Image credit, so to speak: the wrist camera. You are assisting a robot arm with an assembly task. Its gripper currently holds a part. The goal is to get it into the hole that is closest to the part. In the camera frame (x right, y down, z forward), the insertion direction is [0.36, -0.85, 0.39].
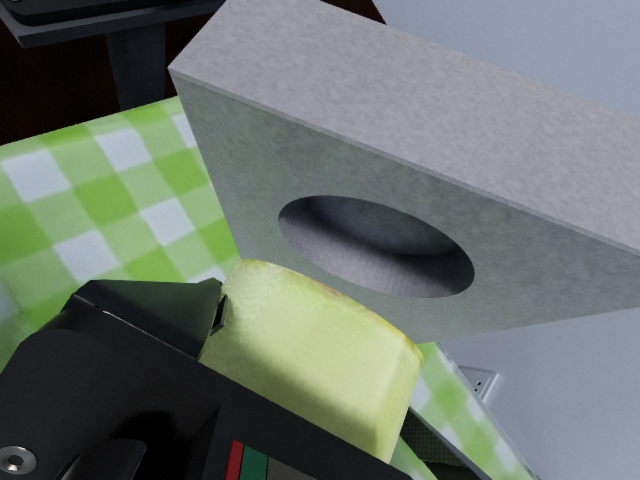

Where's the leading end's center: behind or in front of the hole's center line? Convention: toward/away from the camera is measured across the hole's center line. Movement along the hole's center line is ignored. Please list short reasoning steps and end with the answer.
Leading end at (324, 315), hole at (367, 256)
Gap along the axis ≈ 30.4 mm
Pushed straight in, it lands at (347, 252)
Its miss has a component of 2.8 px away from the viewer
Scale that way ≈ 0.88 px/mm
Offset = 2.8 / 0.88 = 3.2 mm
So: Behind

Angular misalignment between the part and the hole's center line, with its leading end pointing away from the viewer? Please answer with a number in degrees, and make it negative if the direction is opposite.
1

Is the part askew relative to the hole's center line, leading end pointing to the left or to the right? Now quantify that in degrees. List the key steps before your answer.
Leading end at (324, 315)
30 mm back along its center line: (288, 385)
If it were straight, that would be at (296, 389)
The difference has a component of 8.7 px to the left
At about 2.64 px/mm, that's 8.7 / 2.64 = 3.3 mm
Its back end leans asin(3.3 / 30) = 6° that way, so its leading end points to the right
So: Right, 6°

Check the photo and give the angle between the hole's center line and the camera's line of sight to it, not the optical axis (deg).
67°

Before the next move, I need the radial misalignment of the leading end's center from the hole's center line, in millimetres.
9.4 mm
